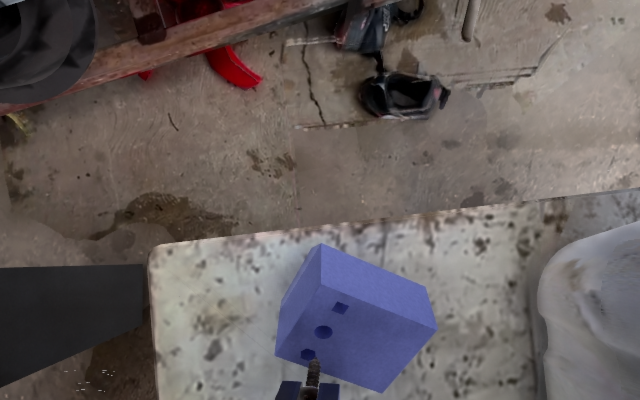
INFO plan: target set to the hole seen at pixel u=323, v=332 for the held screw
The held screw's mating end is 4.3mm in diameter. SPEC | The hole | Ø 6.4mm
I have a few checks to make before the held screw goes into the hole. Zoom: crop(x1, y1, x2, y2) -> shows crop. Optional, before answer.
crop(250, 270, 380, 400)
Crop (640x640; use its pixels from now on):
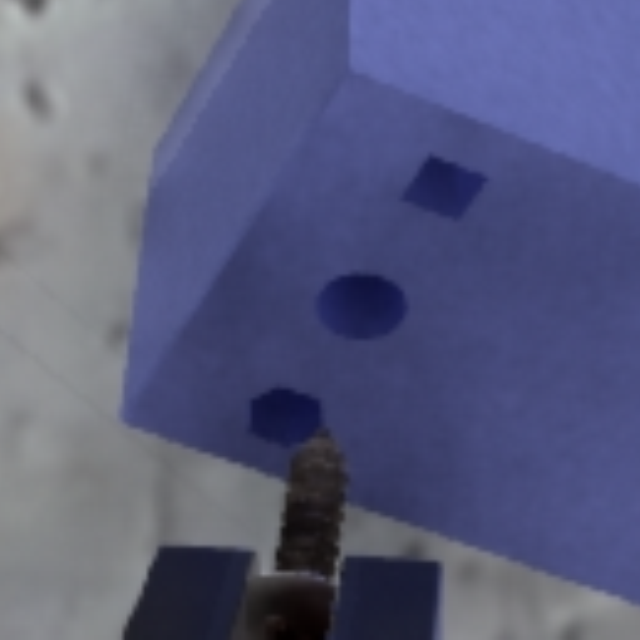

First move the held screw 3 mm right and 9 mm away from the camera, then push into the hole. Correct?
No. That move goes the wrong way. Tilt the held screw's back end 6.1° right and 4.6° towards the camera, pivoting on its leading end. Move the held screw 3 mm right and 9 mm towards the camera. Then slide it straight in.

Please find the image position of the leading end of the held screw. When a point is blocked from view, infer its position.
(323, 432)

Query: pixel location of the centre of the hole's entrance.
(361, 306)

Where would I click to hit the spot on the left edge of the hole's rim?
(315, 306)

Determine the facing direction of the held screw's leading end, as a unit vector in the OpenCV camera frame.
[0.12, -0.55, 0.83]

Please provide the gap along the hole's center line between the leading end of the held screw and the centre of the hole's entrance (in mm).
3 mm

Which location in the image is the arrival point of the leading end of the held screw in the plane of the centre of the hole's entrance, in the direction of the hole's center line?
(324, 398)

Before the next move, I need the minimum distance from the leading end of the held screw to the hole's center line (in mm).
10 mm
